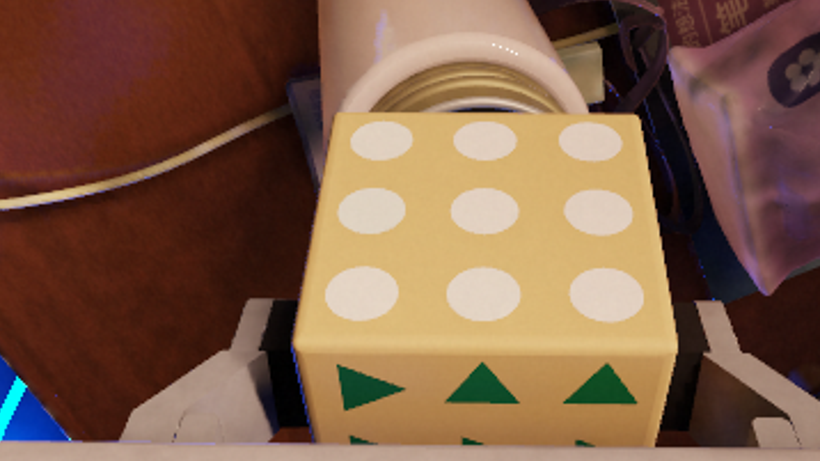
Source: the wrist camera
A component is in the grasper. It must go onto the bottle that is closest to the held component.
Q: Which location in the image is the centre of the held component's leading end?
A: (483,223)

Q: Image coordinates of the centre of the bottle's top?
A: (475,214)

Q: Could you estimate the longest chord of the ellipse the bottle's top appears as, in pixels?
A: 244

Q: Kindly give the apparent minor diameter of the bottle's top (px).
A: 210

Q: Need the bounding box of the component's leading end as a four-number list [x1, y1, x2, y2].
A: [332, 108, 640, 316]

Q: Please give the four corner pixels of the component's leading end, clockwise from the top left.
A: (332,108), (640,109), (606,316), (359,313)

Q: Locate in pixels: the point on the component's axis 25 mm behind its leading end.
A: (483,312)

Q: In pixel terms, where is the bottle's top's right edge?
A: (594,177)

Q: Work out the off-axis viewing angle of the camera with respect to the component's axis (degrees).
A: 43

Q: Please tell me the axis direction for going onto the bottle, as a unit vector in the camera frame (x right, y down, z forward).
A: [-0.13, -0.60, 0.79]

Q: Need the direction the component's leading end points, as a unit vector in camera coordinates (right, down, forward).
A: [0.03, -0.75, 0.66]

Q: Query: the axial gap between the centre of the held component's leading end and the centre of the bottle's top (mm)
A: 11.4

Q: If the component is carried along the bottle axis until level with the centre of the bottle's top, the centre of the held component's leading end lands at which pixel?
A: (475,196)

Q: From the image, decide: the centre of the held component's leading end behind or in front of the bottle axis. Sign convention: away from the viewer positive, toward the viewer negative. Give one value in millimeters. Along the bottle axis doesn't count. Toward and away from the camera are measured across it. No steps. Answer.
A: -4.3

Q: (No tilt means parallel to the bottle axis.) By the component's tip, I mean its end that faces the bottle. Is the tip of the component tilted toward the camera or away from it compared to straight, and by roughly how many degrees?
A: Toward the camera, 9°

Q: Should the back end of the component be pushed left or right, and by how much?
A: Right, 12°
